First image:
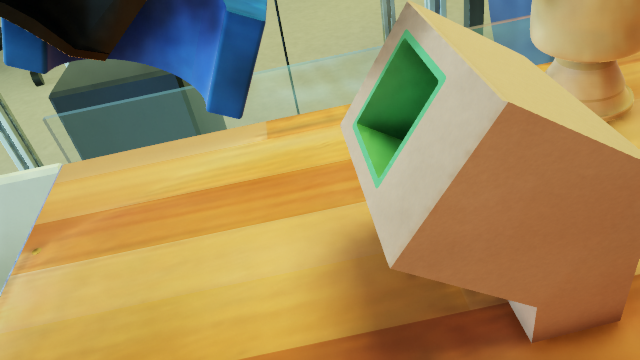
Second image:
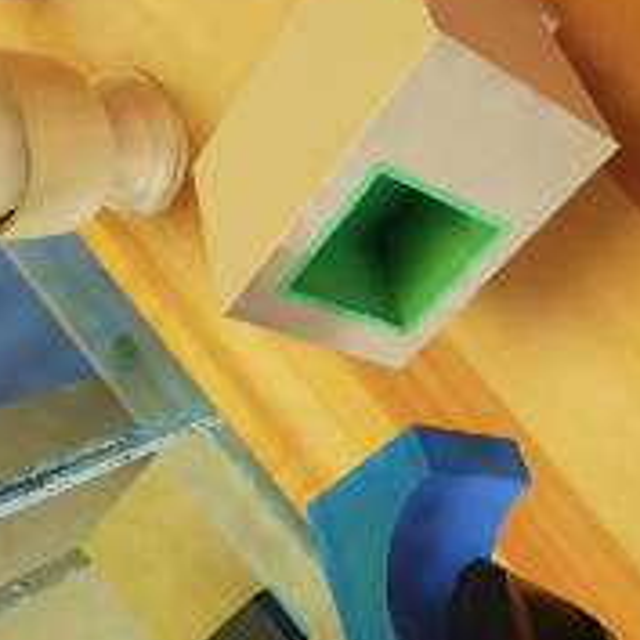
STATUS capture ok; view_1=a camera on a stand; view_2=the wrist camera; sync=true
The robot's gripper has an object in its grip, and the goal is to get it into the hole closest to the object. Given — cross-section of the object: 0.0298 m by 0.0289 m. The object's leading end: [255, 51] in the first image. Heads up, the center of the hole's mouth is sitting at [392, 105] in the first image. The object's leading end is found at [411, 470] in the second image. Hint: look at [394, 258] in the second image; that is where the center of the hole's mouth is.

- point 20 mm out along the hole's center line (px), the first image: [327, 79]
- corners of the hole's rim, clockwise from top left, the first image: [404, 37], [439, 81], [378, 179], [356, 123]
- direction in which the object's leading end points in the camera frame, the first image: [0.95, 0.20, 0.22]
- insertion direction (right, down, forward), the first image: [0.89, 0.28, 0.35]
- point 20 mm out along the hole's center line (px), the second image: [421, 335]
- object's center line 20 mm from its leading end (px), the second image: [447, 570]
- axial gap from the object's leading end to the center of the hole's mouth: 37.0 mm
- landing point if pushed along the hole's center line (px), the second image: [366, 322]
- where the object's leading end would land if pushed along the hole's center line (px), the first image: [369, 95]
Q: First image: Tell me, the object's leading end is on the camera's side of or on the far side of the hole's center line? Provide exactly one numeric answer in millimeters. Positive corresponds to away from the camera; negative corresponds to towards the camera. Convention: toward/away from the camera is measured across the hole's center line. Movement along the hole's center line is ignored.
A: 18.0
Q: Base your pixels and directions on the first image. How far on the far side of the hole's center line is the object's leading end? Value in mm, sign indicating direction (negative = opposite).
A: 18.0
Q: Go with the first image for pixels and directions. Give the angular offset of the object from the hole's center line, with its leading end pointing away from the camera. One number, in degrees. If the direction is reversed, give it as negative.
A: -6
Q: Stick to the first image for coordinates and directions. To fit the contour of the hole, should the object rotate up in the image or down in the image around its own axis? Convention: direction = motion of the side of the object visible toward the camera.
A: up
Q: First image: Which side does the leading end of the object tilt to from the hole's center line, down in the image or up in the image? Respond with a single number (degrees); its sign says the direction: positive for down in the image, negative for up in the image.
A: -7
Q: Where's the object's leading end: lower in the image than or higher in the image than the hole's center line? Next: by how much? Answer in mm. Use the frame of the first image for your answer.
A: higher, 0.1 mm
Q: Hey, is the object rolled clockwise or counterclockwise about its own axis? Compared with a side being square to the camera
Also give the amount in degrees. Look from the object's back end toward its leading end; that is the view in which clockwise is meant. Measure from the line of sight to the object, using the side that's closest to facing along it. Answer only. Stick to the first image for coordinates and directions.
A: clockwise, 23 deg
